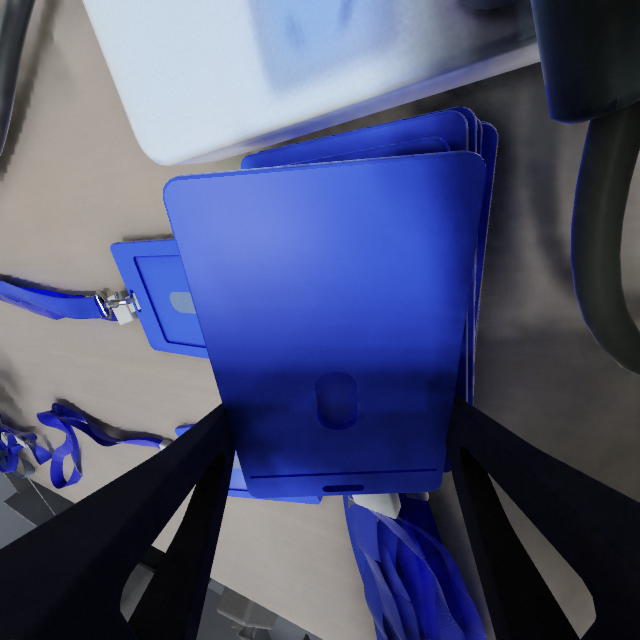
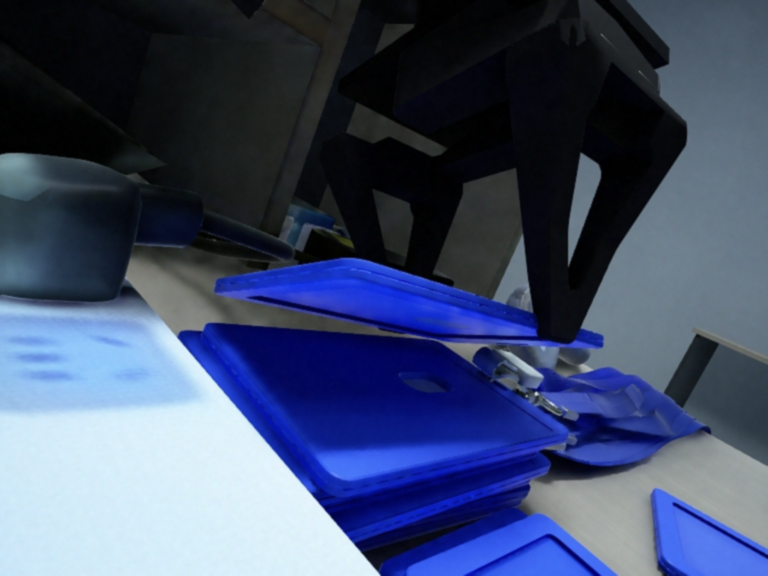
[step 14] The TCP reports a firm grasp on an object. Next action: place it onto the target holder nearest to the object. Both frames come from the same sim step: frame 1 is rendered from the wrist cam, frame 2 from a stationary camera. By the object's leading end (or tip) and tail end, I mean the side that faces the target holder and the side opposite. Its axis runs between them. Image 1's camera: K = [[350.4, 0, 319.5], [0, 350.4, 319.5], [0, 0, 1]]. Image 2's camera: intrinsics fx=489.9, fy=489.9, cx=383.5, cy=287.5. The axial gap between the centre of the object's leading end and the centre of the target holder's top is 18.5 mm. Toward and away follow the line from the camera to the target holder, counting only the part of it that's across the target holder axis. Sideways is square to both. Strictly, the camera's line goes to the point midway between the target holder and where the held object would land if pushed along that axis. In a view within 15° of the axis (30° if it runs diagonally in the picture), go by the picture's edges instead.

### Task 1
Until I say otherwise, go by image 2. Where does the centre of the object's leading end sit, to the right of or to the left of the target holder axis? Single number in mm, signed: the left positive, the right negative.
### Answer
3.7
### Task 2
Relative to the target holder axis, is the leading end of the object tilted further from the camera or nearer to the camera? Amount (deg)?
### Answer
nearer, 20°
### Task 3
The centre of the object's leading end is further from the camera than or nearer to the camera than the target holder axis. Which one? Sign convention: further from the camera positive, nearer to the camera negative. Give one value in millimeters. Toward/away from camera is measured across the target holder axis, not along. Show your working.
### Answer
Image 2: leading end at (420, 323), target holder at (407, 382)
Image 1: leading end at (334, 366), target holder at (344, 334)
Let g be the gap along the axis, d the offset away from image 2's camera, and s the offset to the right in image 2
s ≈ -3.7 mm
In image 2 it looks 18.5 mm out along the axis: 0.94 g + 0.35 d = 18.5
In image 1 it looks 3.9 mm across the axis (right is positive): 0.98 d - 0.19 s = 3.9
Solving: g = 18.5 mm, d = 3.3 mm
Answer: 3.3
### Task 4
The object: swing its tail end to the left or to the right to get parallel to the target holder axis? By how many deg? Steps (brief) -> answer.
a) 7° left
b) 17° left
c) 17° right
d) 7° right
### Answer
Leading end at (420, 323)
10 mm back along its center line: (423, 291)
If it were straight, that would be at (432, 294)
The difference has a component of 9.4 px to the left
At about 3.18 px/mm, that's 9.4 / 3.18 = 3.0 mm
Its tail end leans asin(3.0 / 10) = 17° that way, so its leading end points to the right
Answer: c
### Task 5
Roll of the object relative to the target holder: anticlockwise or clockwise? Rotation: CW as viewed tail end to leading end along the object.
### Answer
clockwise
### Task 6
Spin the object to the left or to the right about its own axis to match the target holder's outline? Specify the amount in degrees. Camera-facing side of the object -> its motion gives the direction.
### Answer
right, 7°
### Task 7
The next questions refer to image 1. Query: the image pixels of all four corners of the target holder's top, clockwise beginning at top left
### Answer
(222, 175), (448, 131), (455, 477), (291, 435)
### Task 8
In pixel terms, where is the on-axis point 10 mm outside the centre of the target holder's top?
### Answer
(331, 348)
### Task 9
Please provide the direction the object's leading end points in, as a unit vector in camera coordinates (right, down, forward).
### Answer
[0.01, -0.50, 0.87]
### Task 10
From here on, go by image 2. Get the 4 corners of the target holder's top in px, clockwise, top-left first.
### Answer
(198, 319), (436, 338), (576, 432), (338, 485)
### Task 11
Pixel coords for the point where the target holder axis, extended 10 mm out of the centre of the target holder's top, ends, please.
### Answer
(419, 354)
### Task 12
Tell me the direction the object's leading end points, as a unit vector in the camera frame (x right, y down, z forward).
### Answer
[-0.12, 0.98, -0.17]
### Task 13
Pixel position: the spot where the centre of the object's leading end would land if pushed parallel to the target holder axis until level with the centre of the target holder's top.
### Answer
(398, 374)
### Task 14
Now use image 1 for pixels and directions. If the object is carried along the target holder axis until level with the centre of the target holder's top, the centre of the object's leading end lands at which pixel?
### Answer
(357, 336)
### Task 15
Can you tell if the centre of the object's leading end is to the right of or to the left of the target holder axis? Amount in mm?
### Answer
right, 4.0 mm
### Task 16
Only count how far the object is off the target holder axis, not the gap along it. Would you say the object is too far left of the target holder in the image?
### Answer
No
